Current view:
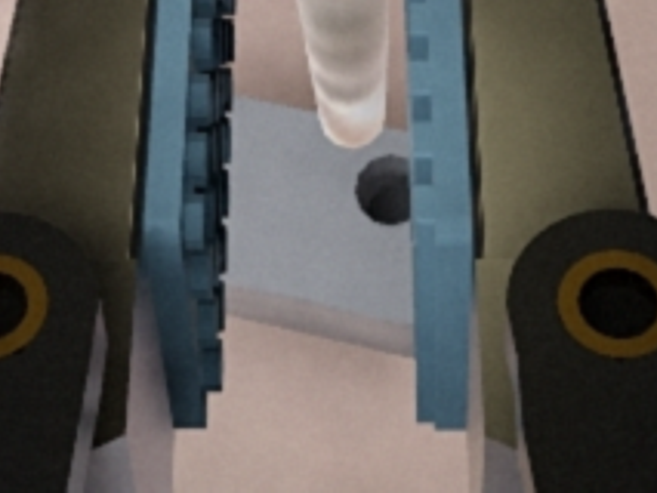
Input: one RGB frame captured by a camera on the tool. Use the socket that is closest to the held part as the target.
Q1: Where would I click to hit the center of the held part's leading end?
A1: [352, 115]
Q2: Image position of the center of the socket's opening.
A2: [390, 189]
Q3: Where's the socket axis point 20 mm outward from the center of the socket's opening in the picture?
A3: [379, 157]
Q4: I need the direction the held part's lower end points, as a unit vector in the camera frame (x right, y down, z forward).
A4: [0.04, 0.38, 0.92]
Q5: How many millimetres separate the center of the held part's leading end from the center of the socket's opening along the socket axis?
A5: Hard to tell from nearly end-on: probably 7 to 42 mm. A look from the side would help.
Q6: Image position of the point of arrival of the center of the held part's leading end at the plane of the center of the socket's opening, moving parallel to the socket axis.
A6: [373, 175]
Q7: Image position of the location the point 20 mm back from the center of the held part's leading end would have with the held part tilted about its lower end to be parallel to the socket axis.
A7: [337, 75]
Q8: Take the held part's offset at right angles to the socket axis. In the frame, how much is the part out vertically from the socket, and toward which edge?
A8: 2.1 mm, toward the top edge
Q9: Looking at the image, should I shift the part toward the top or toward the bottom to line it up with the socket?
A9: Shift it toward the bottom of the image.
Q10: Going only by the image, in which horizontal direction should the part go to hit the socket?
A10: Rightward
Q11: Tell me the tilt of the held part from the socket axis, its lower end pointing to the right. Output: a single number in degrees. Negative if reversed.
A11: -4
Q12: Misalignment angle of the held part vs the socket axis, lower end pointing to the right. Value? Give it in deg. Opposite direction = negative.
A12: -4
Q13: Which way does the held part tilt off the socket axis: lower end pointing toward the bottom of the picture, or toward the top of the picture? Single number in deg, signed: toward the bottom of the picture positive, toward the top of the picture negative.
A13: -1
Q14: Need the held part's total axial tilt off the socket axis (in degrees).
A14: 4
